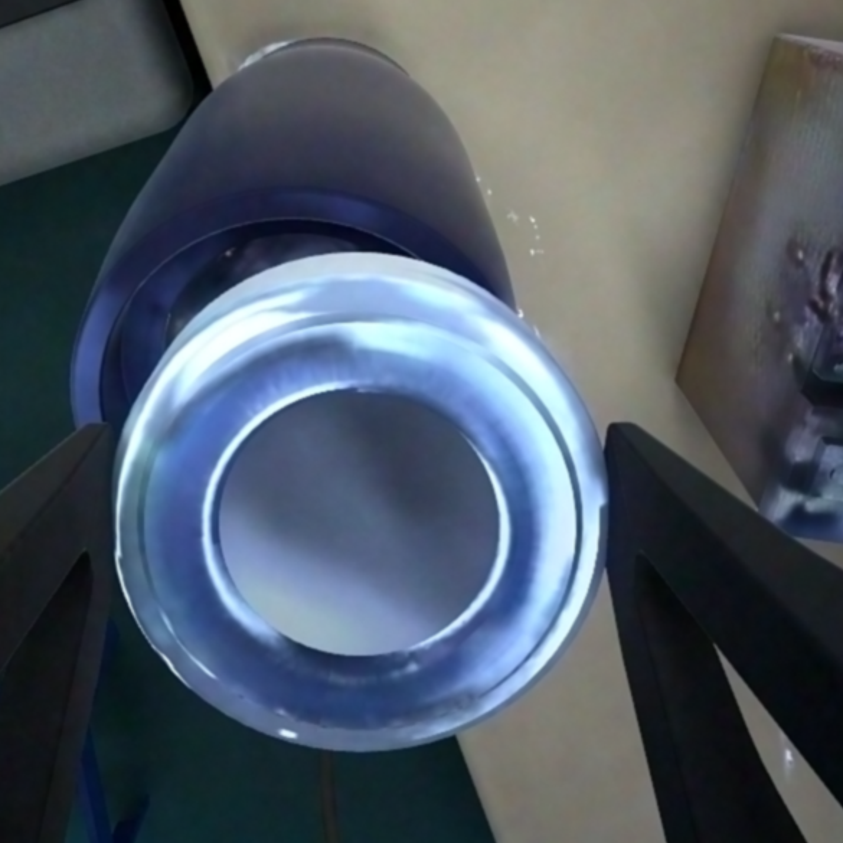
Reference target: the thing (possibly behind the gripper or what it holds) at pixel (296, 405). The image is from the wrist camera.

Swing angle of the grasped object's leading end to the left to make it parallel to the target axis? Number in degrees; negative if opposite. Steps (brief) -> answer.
Leading end at [356, 475]
10 mm back along its center line: [357, 509]
If it were straight, that would be at [356, 522]
The difference has a component of 0.3 px to the right
At about 8.22 px/mm, that's 0.3 / 8.22 = 0.0 mm
Its tail end leans asin(0.0 / 10) = 0° that way
Answer: 0
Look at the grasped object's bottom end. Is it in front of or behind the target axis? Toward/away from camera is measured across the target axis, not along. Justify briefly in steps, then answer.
Leading end at [356, 475], target at [296, 405]
Gap along the axis ≈ 24.1 mm
Pushed straight in, it lands at [356, 386]
Its miss has a component of 22.9 px toward the viewer
Scale that way ≈ 5.68 px/mm
Offset = 22.9 / 5.68 = 4.0 mm
Answer: in front
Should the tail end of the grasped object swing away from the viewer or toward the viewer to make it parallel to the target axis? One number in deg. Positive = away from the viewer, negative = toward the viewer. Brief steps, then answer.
Leading end at [356, 475]
10 mm back along its center line: [357, 509]
If it were straight, that would be at [356, 522]
The difference has a component of 12.0 px toward the viewer
At about 6.99 px/mm, that's 12.0 / 6.99 = 1.7 mm
Its tail end leans asin(1.7 / 10) = 10° that way, so its leading end points away from the viewer
Answer: +10
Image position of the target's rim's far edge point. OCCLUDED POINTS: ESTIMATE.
[289, 570]
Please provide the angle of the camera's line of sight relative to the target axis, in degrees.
30°
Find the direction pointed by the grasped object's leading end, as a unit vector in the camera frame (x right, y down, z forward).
[0.02, -0.14, 0.99]
